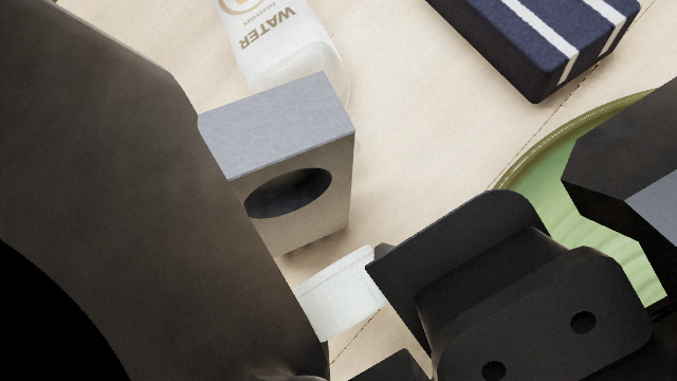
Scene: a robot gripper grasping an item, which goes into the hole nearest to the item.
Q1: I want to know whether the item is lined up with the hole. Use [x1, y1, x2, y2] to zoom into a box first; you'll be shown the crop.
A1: [170, 80, 470, 380]
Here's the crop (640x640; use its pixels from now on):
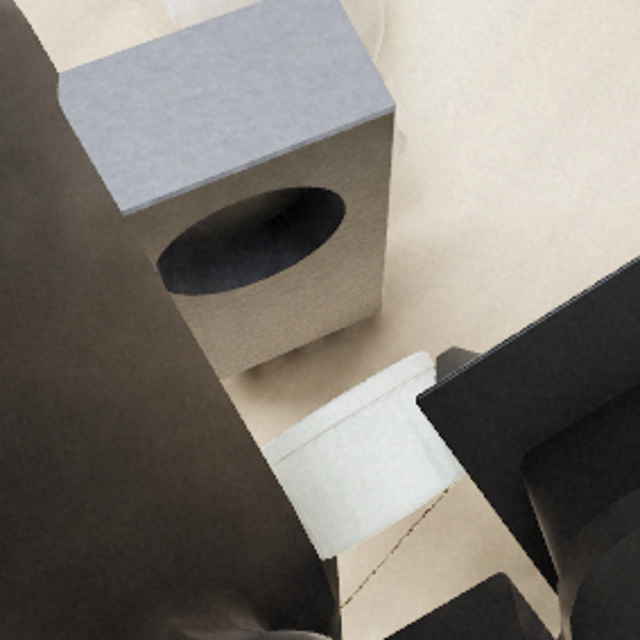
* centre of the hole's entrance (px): [253, 245]
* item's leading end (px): [342, 401]
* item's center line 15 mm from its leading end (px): [390, 483]
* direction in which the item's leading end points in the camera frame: [-0.52, -0.82, 0.23]
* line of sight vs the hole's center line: 66.4 degrees
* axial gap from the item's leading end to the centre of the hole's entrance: 32.5 mm
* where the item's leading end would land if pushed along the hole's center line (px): [270, 236]
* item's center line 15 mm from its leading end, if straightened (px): [380, 489]

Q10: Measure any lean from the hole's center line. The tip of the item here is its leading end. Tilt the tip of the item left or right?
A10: Right

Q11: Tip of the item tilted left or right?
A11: Left

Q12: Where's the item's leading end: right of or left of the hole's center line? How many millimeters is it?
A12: right, 3.4 mm

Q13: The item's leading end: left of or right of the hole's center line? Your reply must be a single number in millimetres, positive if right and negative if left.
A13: 3.4

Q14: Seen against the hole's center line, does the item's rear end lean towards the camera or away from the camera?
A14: away

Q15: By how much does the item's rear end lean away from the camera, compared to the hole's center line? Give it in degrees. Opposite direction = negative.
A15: 6.7
